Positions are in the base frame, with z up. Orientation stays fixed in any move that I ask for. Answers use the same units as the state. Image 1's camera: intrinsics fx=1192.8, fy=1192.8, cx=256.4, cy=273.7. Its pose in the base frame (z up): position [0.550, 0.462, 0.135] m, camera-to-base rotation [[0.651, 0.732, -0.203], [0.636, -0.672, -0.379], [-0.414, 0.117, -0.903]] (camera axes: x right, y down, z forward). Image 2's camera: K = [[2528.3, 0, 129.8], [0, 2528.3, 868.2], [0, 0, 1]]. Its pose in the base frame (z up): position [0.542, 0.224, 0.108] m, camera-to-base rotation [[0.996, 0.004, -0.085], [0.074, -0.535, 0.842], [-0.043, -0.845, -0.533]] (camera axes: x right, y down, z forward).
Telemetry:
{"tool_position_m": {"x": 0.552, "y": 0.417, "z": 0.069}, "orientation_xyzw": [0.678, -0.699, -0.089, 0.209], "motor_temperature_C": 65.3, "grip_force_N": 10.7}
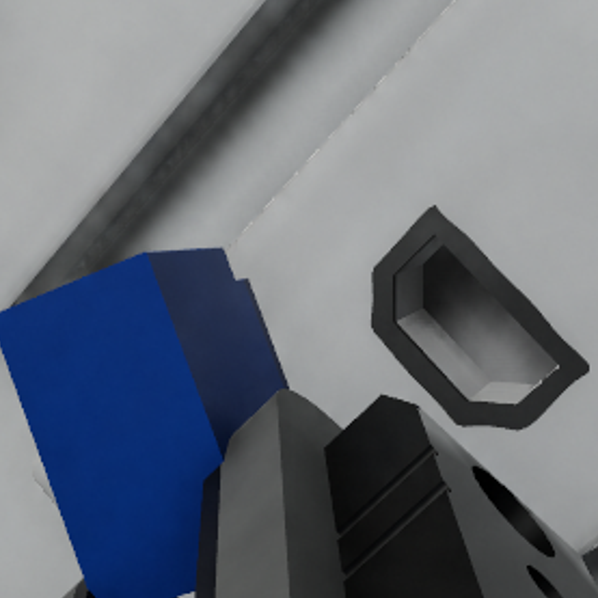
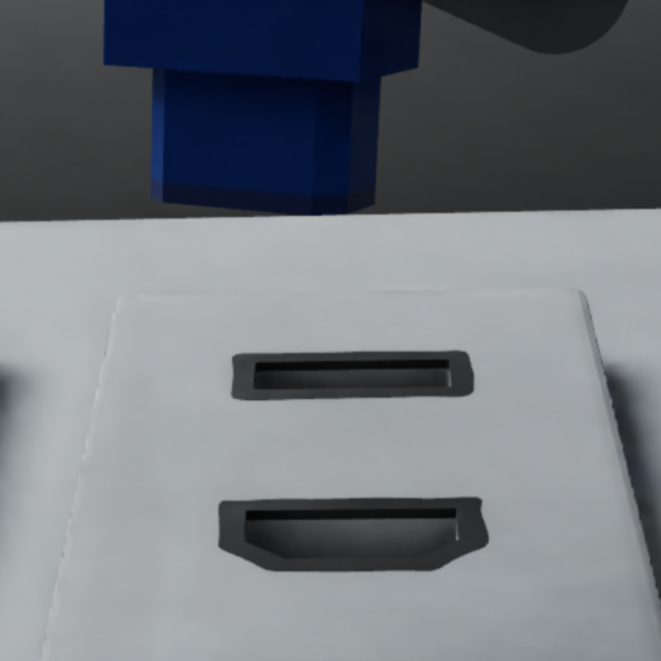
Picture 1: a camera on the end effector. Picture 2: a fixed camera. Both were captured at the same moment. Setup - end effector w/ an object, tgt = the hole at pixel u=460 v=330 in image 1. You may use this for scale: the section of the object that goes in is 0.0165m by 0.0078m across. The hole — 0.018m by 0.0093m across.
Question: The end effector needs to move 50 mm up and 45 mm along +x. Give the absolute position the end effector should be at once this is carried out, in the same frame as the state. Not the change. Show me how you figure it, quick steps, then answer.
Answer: Now at {"x": 0.552, "y": 0.417, "z": 0.069}
Move by {"x": 0.045, "y": 0.000, "z": 0.050}
x: 0.552 + 0.045 = 0.597
y: 0.417 + 0.000 = 0.417
z: 0.069 + 0.050 = 0.119
Final answer: {"x": 0.597, "y": 0.417, "z": 0.119}
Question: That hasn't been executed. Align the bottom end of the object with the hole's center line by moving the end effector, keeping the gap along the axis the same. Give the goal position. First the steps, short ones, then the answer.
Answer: Now at {"x": 0.552, "y": 0.417, "z": 0.069}
Move by {"x": 0.007, "y": 0.008, "z": 0.000}
x: 0.552 + 0.007 = 0.559
y: 0.417 + 0.008 = 0.425
z: 0.069 + 0.000 = 0.069
Final answer: {"x": 0.559, "y": 0.425, "z": 0.069}
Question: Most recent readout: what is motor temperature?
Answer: 65.3 C
